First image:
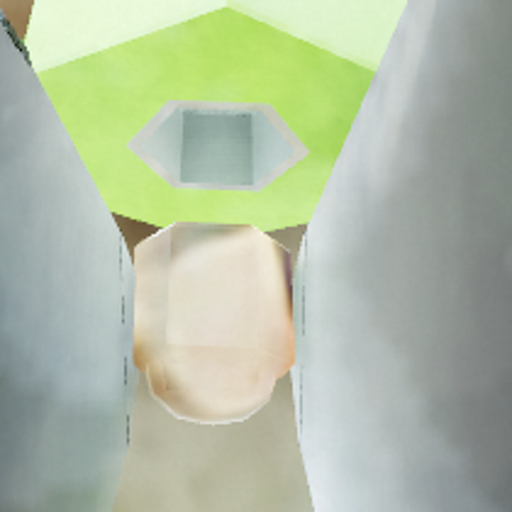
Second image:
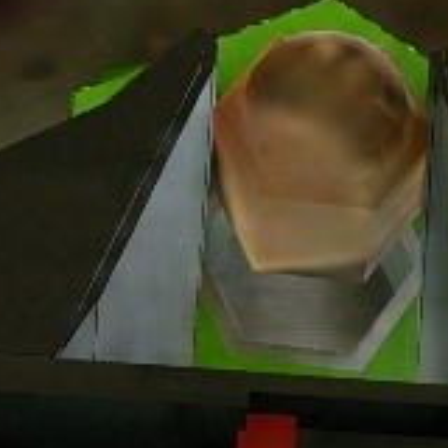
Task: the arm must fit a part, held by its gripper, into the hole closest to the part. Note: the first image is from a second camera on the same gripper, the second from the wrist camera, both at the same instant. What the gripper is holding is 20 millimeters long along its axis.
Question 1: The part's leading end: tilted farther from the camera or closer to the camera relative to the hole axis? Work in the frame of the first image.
Closer
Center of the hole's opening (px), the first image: (217, 149)
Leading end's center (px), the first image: (212, 241)
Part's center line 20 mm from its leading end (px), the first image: (209, 419)
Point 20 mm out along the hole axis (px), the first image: (214, 291)
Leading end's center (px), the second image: (315, 202)
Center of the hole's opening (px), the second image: (304, 254)
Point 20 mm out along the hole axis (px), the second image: (316, 172)
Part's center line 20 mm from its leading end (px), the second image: (329, 79)
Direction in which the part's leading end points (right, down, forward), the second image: [-0.02, 0.63, 0.78]
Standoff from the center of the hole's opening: 13.7 mm
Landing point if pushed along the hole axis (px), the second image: (307, 256)
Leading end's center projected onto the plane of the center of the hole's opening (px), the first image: (215, 148)
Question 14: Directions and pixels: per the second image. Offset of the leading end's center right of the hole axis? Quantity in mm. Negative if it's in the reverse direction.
0.3
